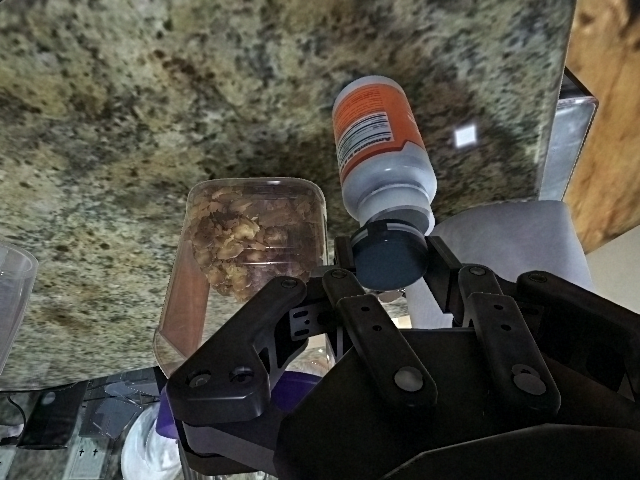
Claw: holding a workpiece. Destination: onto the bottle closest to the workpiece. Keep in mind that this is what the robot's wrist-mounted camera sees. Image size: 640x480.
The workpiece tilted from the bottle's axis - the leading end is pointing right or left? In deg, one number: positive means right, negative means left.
0
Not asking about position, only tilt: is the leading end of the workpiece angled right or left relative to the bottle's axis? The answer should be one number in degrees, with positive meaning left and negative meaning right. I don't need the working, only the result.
0
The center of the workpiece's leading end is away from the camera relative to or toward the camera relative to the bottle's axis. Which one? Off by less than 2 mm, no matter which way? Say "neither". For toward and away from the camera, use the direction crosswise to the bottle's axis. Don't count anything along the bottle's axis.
Away
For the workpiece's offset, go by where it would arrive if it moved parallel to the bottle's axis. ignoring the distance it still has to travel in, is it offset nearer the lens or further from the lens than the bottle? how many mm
further from the lens, 4.3 mm
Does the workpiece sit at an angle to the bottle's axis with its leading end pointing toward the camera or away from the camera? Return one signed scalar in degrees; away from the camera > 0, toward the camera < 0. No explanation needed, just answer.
10
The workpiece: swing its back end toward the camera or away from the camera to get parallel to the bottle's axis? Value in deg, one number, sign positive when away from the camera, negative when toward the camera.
10
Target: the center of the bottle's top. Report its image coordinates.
(397, 229)
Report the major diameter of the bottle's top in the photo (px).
75 px
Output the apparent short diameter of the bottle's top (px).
43 px
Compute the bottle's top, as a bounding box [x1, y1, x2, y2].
[361, 205, 434, 250]
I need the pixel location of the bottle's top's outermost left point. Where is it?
(361, 237)
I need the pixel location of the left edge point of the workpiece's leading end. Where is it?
(347, 254)
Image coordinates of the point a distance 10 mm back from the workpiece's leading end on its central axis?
(388, 261)
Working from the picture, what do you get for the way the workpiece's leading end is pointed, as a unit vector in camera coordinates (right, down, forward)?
[0.00, -0.70, 0.71]
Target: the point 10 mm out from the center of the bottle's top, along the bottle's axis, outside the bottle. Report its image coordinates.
(401, 245)
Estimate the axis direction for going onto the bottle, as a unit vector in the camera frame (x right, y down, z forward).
[-0.05, -0.80, 0.59]
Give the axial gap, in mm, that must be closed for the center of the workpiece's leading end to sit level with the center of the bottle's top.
5.8 mm
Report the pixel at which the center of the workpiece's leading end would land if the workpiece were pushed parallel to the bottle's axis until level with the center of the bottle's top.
(383, 237)
